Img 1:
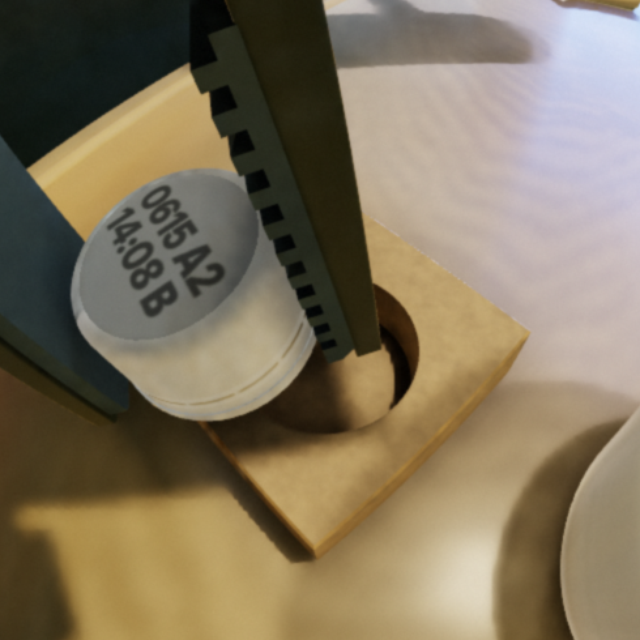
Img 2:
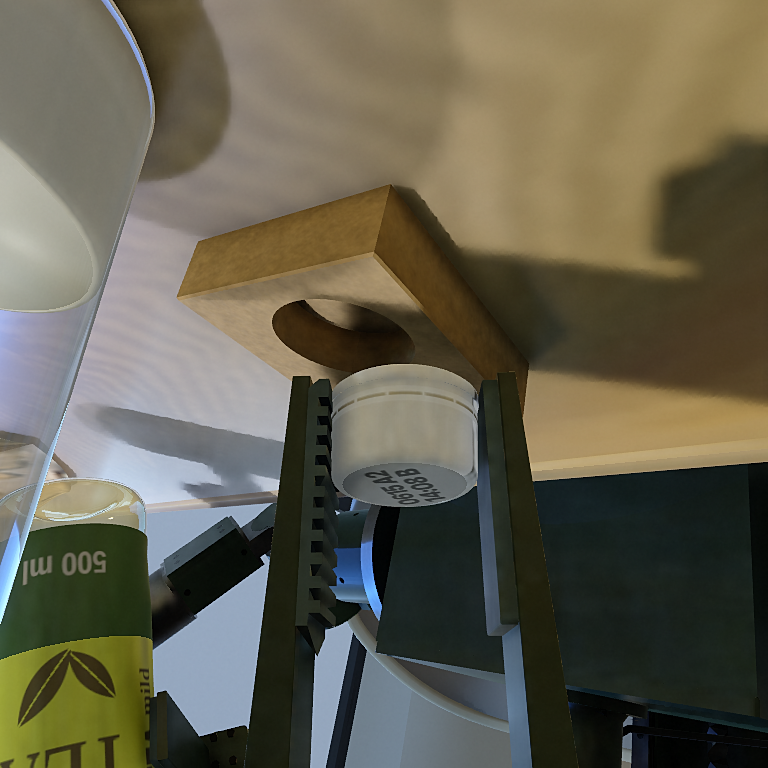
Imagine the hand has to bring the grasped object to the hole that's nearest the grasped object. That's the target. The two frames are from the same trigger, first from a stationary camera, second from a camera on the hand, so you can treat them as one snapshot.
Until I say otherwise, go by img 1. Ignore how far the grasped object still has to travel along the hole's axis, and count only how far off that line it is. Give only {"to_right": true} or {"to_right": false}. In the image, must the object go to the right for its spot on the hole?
{"to_right": true}

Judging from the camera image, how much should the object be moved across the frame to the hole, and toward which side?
16 mm toward the right

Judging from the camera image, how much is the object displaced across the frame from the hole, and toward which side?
16 mm toward the left

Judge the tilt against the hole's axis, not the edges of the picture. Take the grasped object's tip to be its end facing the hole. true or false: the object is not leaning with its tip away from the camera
false

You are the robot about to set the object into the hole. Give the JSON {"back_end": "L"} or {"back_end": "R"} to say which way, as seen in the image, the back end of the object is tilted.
{"back_end": "L"}
